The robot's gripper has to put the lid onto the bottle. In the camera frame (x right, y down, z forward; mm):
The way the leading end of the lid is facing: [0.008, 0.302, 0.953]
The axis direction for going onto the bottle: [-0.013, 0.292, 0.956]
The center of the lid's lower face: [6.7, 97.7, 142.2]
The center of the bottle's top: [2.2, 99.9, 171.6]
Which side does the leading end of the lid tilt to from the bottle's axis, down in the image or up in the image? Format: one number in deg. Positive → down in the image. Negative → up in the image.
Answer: 0.6

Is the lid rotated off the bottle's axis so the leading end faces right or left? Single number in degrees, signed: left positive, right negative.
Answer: -1.2

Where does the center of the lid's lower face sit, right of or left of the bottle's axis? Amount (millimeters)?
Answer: right, 4.1 mm

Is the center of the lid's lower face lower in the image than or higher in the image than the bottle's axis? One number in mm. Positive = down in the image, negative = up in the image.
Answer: 6.5
